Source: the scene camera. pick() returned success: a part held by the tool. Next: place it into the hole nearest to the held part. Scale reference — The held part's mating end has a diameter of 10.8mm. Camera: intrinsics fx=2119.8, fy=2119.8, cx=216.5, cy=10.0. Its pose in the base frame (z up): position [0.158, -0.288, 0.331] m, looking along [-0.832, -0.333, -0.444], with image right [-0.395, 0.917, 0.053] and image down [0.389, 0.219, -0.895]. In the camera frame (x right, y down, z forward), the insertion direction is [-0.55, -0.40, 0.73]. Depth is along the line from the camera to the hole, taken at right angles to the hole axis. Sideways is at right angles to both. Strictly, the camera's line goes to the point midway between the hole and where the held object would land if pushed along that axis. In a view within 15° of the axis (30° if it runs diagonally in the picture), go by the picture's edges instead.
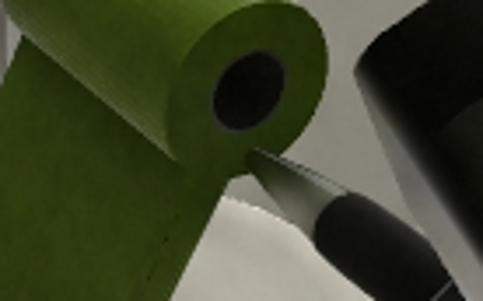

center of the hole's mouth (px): (249, 91)
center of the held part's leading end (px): (253, 156)
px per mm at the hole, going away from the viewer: 5.1
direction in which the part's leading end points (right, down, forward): [-0.60, -0.42, 0.69]
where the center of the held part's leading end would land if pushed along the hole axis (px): (246, 151)
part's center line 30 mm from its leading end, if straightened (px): (383, 260)
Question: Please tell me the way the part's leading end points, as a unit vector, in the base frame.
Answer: [-0.50, -0.87, 0.04]
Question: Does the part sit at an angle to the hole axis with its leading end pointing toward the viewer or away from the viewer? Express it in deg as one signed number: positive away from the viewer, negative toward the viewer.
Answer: -4
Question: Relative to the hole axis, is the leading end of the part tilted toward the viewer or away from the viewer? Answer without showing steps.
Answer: toward
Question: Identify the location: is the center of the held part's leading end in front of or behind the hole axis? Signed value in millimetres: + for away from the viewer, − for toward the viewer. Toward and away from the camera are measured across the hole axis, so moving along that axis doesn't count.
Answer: 6.8
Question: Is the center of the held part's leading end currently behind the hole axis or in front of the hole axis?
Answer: behind
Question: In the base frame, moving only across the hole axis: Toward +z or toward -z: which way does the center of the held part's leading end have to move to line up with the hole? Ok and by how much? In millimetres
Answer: +z, 9.7 mm
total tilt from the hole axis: 4 degrees
